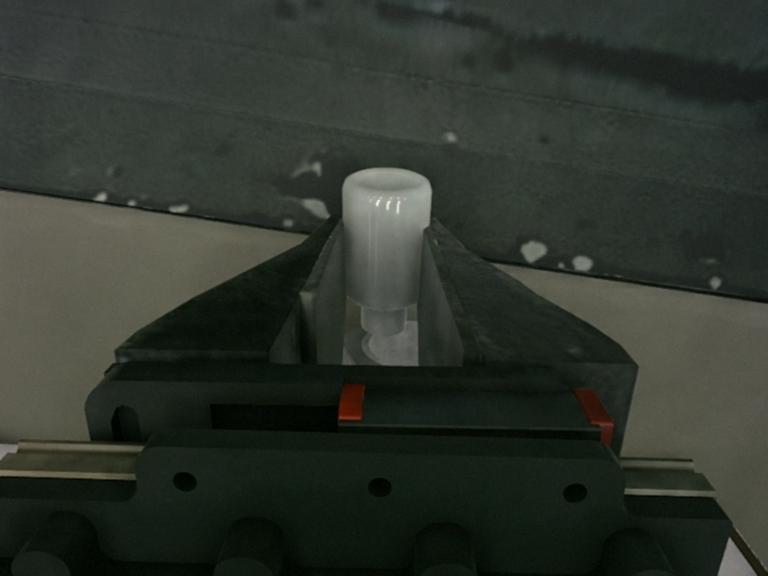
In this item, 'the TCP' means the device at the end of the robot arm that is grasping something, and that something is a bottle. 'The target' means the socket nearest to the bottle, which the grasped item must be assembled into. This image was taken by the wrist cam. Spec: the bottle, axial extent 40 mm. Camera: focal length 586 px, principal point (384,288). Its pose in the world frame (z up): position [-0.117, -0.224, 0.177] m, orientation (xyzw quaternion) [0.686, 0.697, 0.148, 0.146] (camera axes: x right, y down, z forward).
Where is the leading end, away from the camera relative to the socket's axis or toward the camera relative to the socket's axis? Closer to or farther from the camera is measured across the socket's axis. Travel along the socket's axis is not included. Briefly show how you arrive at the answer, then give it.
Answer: Leading end at (383,323), socket at (413,344)
Gap along the axis ≈ 7.0 mm
Pushed straight in, it lands at (383,346)
Its miss has a component of 3.7 px toward the camera
Scale that way ≈ 1.82 px/mm
Offset = 3.7 / 1.82 = 2.0 mm
Final answer: Toward

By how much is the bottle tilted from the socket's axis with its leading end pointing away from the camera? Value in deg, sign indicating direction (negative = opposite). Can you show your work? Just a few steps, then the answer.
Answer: If it were straight, the bottle would be seen about 63° from end-on
It's seen about 57° from end-on
Its back end leans 63 - 57 = 6° toward the camera, so its leading end points away from the camera
Final answer: 6

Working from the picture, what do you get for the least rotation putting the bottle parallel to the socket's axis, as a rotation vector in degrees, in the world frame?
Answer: [0, -6, 0]

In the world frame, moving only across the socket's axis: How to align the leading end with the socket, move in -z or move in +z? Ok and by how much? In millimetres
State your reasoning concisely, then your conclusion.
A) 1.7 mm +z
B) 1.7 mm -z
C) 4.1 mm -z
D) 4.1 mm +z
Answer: Move right ≈ 8.1 mm, along [0.00, 1.00, 0.04]
Move away from the camera ≈ 2.0 mm, along [0.00, 0.04, -1.00]
z: 8.1 × 0.04 + 2.0 × -1.0 = -1.7 mm
Final answer: B

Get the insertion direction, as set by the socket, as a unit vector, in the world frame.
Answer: [1.00, 0.00, 0.00]

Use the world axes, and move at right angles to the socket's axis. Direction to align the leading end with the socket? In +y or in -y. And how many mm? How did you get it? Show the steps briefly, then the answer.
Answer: Move right ≈ 8.1 mm, along [0.00, 1.00, 0.04]
Move away from the camera ≈ 2.0 mm, along [0.00, 0.04, -1.00]
y: 8.1 × 1.0 + 2.0 × 0.04 = 8.2 mm
Final answer: +y, 8.2 mm

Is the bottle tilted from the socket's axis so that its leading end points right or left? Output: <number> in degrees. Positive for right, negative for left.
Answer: -1

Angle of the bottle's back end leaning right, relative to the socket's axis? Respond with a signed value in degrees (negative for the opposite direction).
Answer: 1
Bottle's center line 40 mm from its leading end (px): (387,179)
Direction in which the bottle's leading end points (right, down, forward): [-0.02, 0.87, 0.50]
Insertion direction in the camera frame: [-0.02, 0.91, 0.41]
